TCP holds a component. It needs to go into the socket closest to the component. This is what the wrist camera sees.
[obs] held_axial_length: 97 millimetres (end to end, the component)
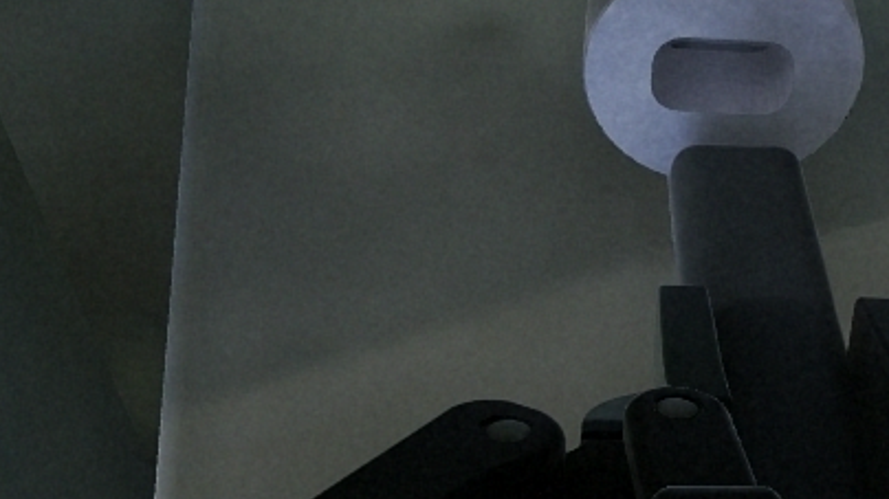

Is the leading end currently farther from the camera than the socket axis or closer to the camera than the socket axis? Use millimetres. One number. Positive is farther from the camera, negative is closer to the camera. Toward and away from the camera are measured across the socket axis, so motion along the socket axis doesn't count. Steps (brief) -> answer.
Leading end at (731, 164), socket at (722, 77)
Gap along the axis ≈ 10.5 mm
Pushed straight in, it lands at (729, 129)
Its miss has a component of 52.8 px farther from the camera
Scale that way ≈ 4.34 px/mm
Offset = 52.8 / 4.34 = 12.2 mm
Final answer: 12.2
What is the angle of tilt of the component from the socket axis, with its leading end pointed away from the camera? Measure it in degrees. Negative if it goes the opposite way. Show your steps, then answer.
If it were straight, the component would be seen about 39° from end-on
It's seen about 38° from end-on
Its back end leans 39 - 38 = 1° closer to the camera, so its leading end points farther from the camera
Final answer: 1
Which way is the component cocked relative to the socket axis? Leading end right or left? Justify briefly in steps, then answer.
Leading end at (731, 164)
50 mm back along its center line: (767, 363)
If it were straight, that would be at (746, 369)
The difference has a component of 21.1 px right
At about 6.5 px/mm, that's 21.1 / 6.5 = 3.2 mm
Its back end leans asin(3.2 / 50) = 4° that way, so its leading end points left
Final answer: left
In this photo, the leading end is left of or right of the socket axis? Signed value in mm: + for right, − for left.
0.7
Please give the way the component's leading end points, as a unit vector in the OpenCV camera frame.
[-0.04, -0.70, 0.71]
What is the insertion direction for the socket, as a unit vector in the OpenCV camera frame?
[0.02, -0.72, 0.69]
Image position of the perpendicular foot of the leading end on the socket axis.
(724, 111)
